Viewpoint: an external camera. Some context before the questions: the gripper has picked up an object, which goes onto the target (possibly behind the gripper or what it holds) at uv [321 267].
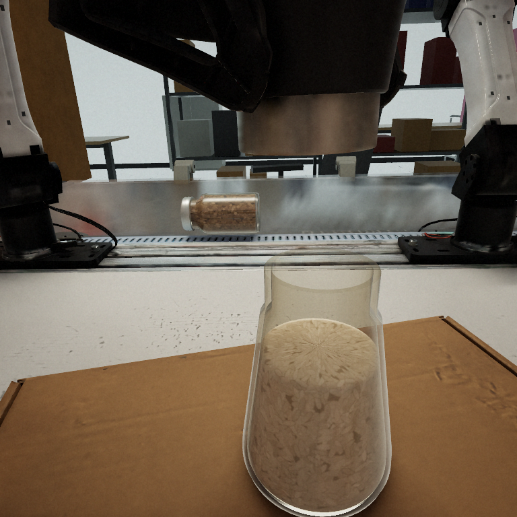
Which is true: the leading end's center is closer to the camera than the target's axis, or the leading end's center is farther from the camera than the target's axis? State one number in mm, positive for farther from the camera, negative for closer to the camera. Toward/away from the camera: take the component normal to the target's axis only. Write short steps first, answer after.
Leading end at (306, 147), target at (321, 267)
Gap along the axis ≈ 38.9 mm
Pushed straight on, it lands at (304, 252)
Its miss has a component of 14.3 px farther from the camera
Scale that way ≈ 1.02 px/mm
Offset = 14.3 / 1.02 = 14.0 mm
Answer: 14.0
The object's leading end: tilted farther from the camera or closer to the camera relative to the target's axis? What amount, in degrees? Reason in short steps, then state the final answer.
If it were straight, the object would be seen about 85° from end-on
It's seen about 84° from end-on
Its rear end leans 85 - 84 = 1° closer to the camera, so its leading end points farther from the camera
Answer: Farther, 1°
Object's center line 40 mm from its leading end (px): (306, 12)
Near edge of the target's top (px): (321, 293)
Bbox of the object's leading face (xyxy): [239, 141, 376, 155]
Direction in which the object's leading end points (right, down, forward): [0.04, 0.93, 0.37]
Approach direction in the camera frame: [0.03, 0.93, 0.37]
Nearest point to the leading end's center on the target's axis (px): (325, 151)
